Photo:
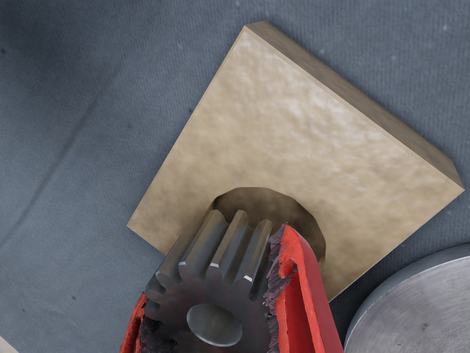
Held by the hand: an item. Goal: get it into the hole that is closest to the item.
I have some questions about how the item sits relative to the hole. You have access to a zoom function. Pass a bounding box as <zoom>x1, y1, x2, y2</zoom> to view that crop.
<zoom>130, 93, 390, 353</zoom>
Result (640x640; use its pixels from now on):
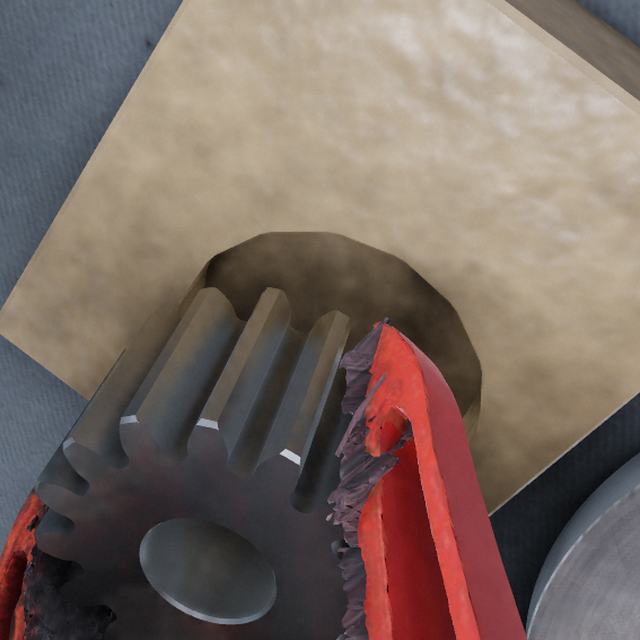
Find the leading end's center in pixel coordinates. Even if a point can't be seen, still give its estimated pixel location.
(269, 421)
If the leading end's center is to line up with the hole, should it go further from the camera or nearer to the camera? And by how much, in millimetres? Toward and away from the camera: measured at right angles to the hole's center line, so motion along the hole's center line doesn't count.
3 mm nearer
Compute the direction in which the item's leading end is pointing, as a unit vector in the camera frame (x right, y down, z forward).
[0.28, -0.46, 0.84]
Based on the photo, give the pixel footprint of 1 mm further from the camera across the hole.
5.8
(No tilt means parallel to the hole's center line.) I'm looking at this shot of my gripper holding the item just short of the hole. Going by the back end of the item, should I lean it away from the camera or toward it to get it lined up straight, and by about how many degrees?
Toward the camera, 2°
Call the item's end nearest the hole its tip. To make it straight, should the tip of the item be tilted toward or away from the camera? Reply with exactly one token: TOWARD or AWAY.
AWAY
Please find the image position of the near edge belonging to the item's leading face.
(326, 302)
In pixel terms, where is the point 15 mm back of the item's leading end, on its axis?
(235, 504)
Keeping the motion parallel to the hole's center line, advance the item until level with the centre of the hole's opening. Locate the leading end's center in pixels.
(290, 379)
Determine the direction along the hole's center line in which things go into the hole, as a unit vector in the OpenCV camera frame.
[0.31, -0.40, 0.86]
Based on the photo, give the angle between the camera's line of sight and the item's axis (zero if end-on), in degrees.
43
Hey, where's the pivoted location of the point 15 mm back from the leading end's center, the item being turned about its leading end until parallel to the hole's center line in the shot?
(230, 497)
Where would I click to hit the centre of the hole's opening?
(320, 374)
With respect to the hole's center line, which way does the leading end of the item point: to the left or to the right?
Left
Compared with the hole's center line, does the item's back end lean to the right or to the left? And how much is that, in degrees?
3 deg right
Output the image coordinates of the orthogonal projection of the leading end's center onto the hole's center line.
(300, 416)
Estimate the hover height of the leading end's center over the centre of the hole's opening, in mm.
10
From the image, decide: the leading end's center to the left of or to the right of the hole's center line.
Left
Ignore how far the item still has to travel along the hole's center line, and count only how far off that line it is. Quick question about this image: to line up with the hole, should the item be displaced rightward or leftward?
It should be displaced rightward.
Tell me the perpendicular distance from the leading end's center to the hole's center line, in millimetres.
5
